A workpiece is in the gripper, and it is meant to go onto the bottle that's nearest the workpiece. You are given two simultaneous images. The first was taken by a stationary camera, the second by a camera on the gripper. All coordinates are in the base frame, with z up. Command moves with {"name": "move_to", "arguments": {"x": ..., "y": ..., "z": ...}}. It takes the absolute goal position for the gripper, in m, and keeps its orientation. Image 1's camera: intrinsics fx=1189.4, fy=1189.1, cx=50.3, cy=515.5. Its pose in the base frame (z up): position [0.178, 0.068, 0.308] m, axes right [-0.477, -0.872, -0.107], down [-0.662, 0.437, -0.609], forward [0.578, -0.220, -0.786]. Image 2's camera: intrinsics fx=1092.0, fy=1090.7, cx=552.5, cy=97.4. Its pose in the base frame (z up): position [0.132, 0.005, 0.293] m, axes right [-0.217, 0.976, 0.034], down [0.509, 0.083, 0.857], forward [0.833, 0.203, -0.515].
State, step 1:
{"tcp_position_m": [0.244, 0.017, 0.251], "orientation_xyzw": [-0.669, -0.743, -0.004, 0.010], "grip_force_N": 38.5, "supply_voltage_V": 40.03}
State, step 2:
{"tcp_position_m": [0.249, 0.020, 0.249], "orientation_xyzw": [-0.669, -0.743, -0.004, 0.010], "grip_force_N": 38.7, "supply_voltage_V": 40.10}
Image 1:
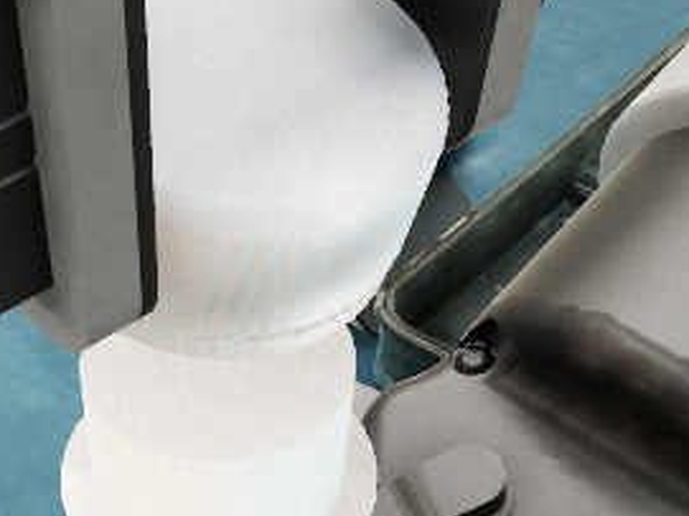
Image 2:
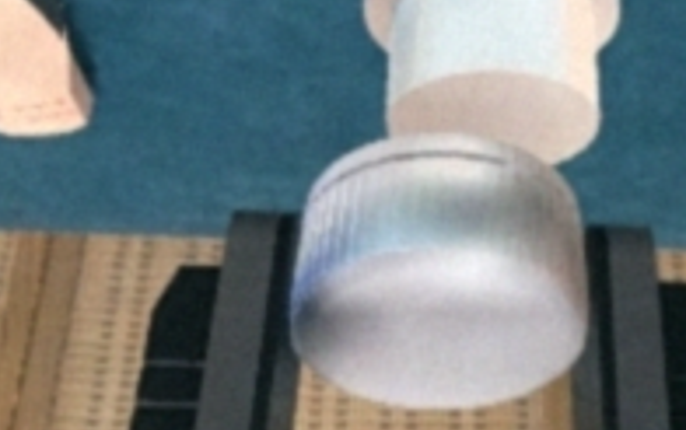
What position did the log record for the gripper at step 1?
[0.244, 0.017, 0.251]

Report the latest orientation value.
[-0.669, -0.743, -0.004, 0.010]

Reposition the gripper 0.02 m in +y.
{"name": "move_to", "arguments": {"x": 0.249, "y": 0.040, "z": 0.249}}

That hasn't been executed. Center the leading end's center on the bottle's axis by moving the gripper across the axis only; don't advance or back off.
{"name": "move_to", "arguments": {"x": 0.241, "y": 0.025, "z": 0.249}}
